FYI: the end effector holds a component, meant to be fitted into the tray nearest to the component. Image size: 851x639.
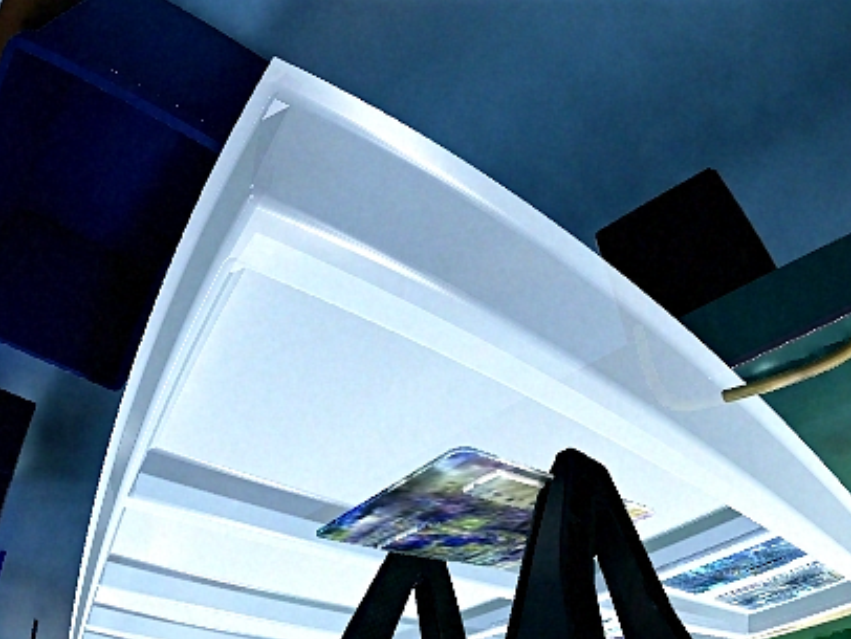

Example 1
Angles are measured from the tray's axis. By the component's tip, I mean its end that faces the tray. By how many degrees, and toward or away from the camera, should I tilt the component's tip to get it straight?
5 degrees, away from the camera.
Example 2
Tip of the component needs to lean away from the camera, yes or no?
Yes
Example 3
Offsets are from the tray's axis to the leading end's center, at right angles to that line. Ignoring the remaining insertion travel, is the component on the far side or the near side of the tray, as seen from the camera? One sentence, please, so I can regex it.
It is on the near side.
